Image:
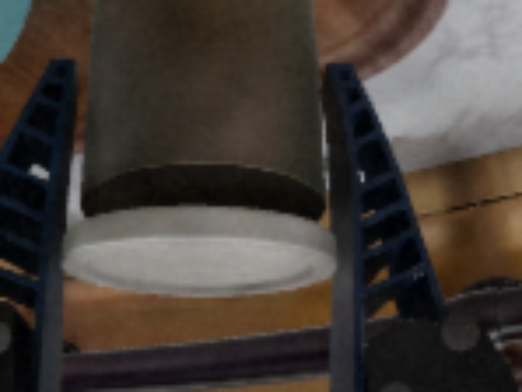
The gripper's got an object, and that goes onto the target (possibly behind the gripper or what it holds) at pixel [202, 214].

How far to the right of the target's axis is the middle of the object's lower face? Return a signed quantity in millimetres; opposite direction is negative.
-0.5
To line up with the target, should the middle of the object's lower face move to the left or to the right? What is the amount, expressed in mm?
0.5 mm right
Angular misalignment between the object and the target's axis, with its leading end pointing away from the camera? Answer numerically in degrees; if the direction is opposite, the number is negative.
-5
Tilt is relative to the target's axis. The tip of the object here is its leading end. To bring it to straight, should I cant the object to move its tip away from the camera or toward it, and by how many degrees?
Tip away from the camera, 5°
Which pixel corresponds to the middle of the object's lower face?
(199, 242)
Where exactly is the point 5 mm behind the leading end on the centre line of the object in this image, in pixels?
(199, 273)
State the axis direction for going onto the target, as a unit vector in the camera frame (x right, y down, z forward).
[-0.01, -0.86, 0.51]
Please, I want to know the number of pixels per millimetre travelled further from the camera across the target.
2.2
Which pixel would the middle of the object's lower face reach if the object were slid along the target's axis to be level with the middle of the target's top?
(199, 214)
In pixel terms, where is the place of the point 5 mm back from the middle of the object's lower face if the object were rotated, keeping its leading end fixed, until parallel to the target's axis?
(199, 273)
